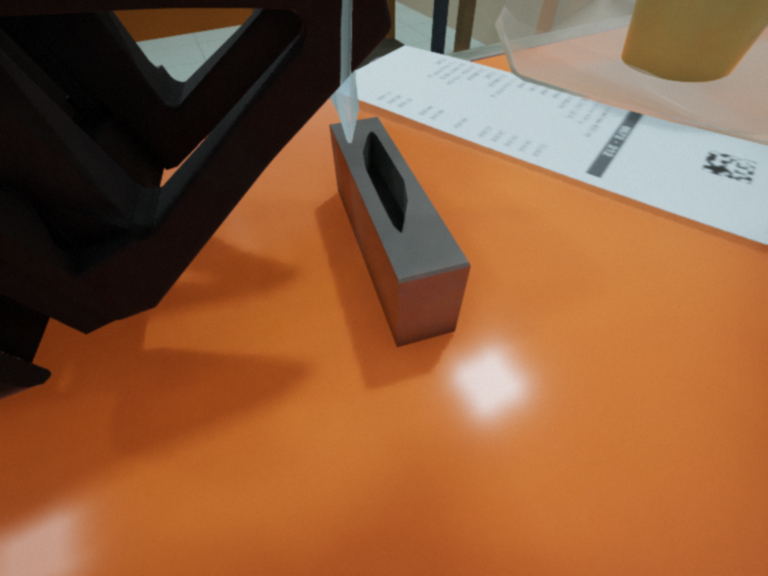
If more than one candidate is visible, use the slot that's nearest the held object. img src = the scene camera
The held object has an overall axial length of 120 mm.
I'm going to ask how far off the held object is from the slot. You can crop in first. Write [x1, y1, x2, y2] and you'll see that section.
[190, 80, 500, 390]
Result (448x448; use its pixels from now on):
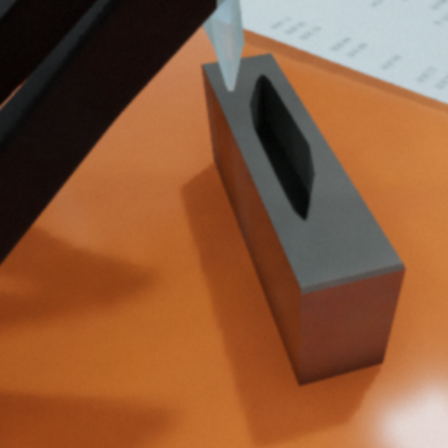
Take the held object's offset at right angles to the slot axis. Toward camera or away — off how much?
1.1 mm away from the camera.
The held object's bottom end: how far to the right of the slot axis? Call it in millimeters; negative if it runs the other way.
-11.3
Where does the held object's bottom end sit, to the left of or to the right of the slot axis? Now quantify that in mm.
11.3 mm left
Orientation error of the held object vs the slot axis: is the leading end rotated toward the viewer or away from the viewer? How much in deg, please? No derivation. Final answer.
0.7 degrees away
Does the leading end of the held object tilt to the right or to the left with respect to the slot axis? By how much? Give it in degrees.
2.8 degrees left
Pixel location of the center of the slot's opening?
[281, 136]
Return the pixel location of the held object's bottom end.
[212, 22]
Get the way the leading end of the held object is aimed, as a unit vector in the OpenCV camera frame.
[-0.03, 0.63, 0.77]
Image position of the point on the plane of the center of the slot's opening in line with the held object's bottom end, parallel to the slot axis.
[225, 136]
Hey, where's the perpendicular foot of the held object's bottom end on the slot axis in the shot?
[279, 22]
